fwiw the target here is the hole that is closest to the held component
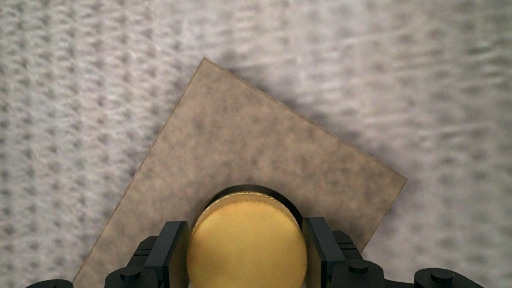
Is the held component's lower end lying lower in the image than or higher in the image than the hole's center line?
Higher

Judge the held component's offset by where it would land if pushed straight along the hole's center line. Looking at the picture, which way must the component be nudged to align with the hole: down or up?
Down

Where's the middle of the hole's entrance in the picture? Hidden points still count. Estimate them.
[248, 246]

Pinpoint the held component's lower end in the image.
[246, 246]

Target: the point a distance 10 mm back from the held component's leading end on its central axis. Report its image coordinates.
[247, 254]

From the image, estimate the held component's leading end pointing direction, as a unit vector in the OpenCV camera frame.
[-0.04, -0.03, 1.00]

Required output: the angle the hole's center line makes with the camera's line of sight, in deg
15

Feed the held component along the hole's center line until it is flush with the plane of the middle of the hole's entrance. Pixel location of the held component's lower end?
[248, 244]

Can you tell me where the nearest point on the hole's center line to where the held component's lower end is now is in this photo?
[246, 249]

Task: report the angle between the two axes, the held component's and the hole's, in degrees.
10
